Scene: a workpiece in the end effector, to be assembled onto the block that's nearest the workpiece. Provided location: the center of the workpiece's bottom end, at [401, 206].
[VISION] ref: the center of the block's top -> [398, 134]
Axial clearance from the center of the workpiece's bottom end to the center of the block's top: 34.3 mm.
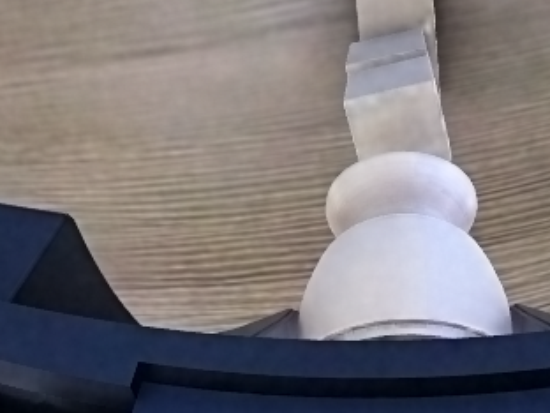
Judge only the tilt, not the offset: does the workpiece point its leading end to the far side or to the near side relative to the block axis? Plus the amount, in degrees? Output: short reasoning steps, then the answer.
If it were straight, the workpiece would be seen about 29° from end-on
It's seen about 44° from end-on
Its back end leans 44 - 29 = 15° to the far side, so its leading end points to the near side
So: Near side, 15°
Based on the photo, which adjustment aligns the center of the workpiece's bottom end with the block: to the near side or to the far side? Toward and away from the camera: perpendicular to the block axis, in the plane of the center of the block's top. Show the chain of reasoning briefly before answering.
Leading end at [401, 206], block at [398, 134]
Gap along the axis ≈ 34.3 mm
Pushed straight on, it lands at [398, 154]
Its miss has a component of 20.9 px to the far side
Scale that way ≈ 2.83 px/mm
Offset = 20.9 / 2.83 = 7.4 mm
So: Near side
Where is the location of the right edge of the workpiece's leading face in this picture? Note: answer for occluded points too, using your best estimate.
[477, 201]
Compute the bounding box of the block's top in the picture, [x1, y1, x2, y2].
[341, 80, 453, 183]
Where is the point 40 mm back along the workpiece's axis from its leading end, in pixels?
[404, 320]
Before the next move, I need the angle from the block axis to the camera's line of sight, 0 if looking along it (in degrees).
23°
